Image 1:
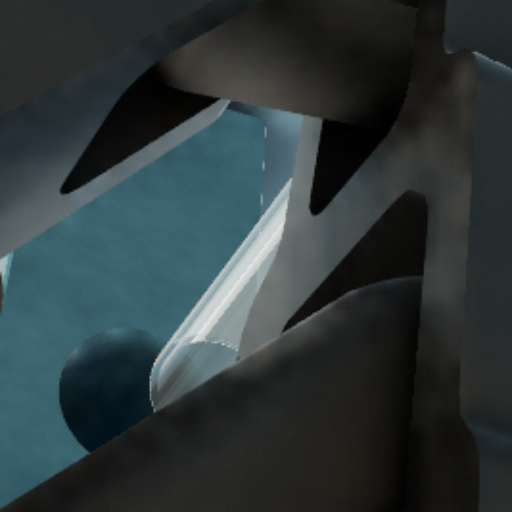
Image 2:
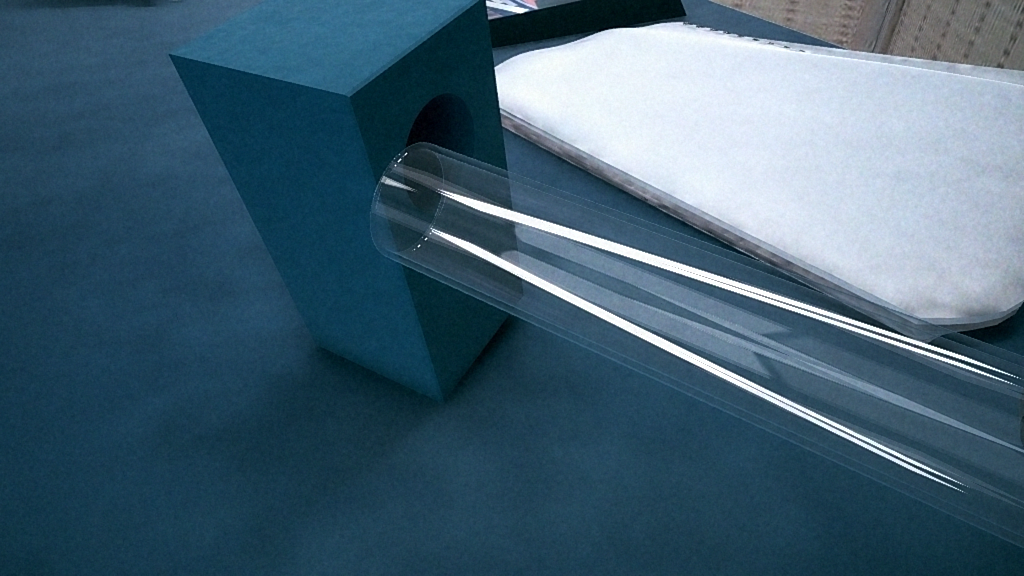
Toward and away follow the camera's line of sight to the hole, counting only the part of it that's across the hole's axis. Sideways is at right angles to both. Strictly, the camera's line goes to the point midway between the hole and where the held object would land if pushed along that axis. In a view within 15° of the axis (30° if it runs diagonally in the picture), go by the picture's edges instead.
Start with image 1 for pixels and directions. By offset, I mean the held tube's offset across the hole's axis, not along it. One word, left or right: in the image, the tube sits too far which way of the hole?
right

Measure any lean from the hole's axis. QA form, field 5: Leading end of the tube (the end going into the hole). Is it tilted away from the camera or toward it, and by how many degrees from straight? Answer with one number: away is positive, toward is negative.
-5°

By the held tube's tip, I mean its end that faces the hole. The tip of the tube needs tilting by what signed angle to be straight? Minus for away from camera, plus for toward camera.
-5°

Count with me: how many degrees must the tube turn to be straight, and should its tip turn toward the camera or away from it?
5 degrees, away from the camera.

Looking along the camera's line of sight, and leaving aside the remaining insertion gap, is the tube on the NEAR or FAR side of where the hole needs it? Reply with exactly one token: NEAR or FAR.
FAR

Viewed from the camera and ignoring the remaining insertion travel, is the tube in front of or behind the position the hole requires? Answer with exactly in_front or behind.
behind
